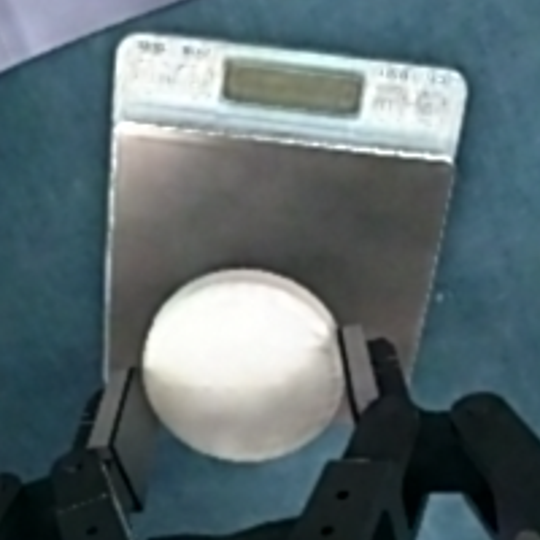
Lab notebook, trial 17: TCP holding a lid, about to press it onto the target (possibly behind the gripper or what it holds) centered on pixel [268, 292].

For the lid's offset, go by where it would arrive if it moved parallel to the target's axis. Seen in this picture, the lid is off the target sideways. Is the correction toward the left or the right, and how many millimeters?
Toward the right, 6.0 mm
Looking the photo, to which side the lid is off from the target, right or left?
Left
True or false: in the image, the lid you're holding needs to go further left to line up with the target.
False
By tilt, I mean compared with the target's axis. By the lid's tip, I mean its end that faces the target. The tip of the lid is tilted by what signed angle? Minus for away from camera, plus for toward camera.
-9°
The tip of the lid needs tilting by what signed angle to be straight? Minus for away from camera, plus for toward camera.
+9°
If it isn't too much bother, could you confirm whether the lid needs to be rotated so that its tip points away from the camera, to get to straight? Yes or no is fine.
No
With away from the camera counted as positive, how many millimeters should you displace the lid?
-6.7 mm
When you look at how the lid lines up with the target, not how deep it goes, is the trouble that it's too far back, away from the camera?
Yes
